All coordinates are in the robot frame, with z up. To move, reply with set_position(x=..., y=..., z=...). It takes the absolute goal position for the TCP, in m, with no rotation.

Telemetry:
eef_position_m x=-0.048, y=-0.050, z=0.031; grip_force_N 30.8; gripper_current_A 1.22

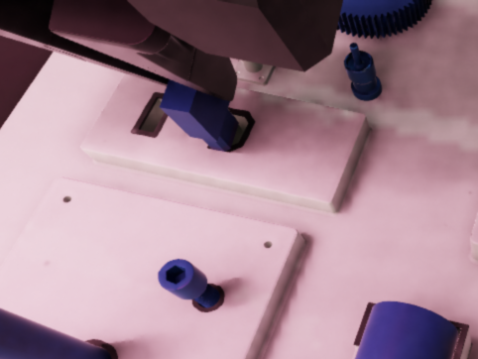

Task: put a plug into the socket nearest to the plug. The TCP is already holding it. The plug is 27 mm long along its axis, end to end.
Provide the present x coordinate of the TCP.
-0.048
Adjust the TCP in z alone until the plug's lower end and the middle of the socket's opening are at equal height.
set_position(x=-0.048, y=-0.050, z=0.029)
